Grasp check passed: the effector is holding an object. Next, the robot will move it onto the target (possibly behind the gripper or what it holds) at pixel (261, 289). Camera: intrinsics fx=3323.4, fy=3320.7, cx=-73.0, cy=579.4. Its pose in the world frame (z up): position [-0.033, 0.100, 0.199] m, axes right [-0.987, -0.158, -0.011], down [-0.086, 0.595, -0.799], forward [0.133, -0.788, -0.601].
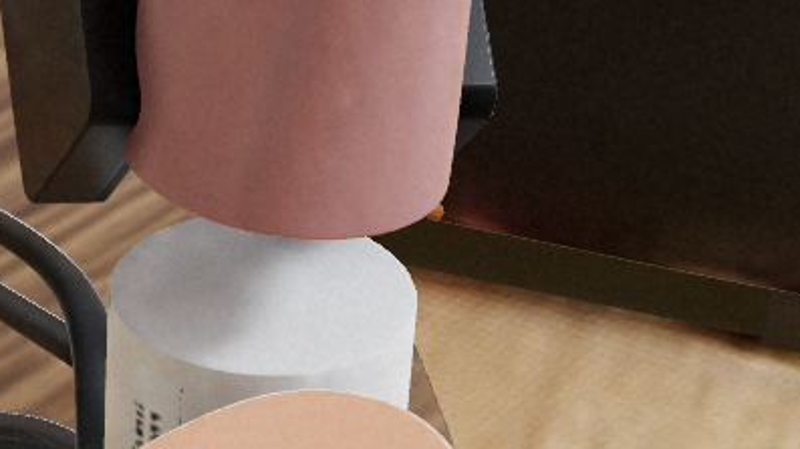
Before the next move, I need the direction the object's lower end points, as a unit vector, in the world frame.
[0.09, 0.05, -0.99]
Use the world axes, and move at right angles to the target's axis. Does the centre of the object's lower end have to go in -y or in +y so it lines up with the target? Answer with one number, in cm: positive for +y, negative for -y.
-0.22
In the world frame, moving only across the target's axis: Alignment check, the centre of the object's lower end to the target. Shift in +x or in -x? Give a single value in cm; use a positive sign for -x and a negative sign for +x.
-0.13
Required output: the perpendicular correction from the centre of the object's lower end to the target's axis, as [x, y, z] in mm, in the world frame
[1.3, -2.2, 0.0]
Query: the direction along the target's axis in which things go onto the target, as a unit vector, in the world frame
[0.00, 0.00, -1.00]
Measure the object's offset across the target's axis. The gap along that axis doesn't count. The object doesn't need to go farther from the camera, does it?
Yes, it does.
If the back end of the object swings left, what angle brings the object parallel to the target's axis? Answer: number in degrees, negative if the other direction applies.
5.2
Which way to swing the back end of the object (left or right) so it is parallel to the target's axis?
left
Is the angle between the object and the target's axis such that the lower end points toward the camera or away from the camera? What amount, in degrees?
toward, 2.5 deg
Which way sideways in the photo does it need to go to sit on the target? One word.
left
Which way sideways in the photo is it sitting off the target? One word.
right
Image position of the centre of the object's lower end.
(283, 160)
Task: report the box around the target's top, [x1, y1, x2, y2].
[108, 211, 418, 374]
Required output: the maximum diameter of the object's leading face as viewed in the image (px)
330 px
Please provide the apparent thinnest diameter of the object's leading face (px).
150 px
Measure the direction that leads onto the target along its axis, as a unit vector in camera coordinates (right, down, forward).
[0.01, 0.80, 0.60]
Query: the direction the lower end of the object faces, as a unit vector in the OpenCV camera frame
[-0.08, 0.82, 0.57]
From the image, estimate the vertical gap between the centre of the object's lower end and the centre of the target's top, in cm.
1.43 cm
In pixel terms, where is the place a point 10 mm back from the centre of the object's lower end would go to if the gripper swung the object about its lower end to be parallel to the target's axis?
(290, 54)
